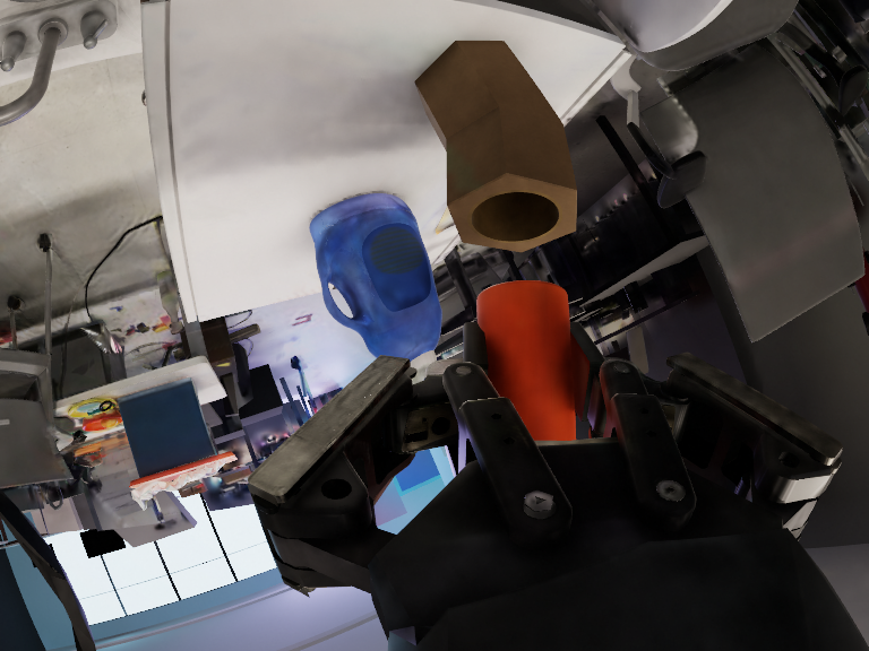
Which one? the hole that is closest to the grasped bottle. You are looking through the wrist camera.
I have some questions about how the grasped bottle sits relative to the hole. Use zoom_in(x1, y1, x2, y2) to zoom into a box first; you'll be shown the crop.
zoom_in(340, 100, 740, 500)
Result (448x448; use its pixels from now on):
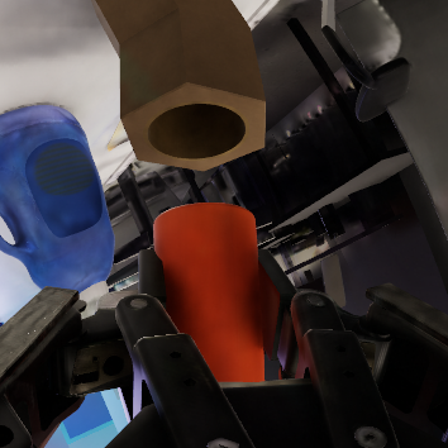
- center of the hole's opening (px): (196, 133)
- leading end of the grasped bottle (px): (204, 219)
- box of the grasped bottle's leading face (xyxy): [153, 200, 254, 235]
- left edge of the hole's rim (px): (147, 137)
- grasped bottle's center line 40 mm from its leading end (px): (209, 337)
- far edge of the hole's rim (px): (199, 158)
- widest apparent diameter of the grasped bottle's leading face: 101 px
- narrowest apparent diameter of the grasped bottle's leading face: 34 px
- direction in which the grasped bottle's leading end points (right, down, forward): [0.01, -0.96, 0.28]
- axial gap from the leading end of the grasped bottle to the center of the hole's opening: 36.7 mm
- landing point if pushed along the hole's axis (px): (196, 130)
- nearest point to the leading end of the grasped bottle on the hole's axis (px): (204, 222)
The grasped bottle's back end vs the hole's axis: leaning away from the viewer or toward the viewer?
away
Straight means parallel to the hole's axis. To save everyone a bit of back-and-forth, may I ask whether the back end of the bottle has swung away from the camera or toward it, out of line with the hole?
Away
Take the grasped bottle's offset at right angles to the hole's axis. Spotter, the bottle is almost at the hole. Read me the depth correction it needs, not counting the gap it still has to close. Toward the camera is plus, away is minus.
-2.3 mm
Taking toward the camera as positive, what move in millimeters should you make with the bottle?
-2.3 mm
